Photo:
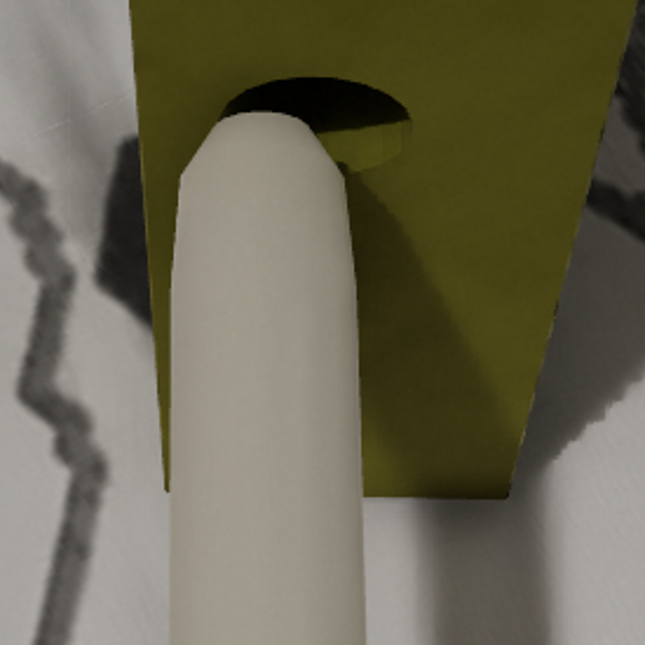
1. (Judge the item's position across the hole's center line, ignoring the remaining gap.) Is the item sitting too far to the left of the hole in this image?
Yes
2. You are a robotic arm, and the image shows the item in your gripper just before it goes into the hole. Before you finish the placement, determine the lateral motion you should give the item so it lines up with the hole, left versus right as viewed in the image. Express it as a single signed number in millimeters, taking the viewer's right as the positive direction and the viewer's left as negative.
+3.8 mm
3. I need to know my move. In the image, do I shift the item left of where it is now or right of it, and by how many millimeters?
Right of it, 3.8 mm
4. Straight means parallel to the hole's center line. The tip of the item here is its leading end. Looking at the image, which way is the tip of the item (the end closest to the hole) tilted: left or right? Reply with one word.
left
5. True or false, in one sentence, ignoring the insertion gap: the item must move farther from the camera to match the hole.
True, it must move farther from the camera.
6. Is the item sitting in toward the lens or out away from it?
in
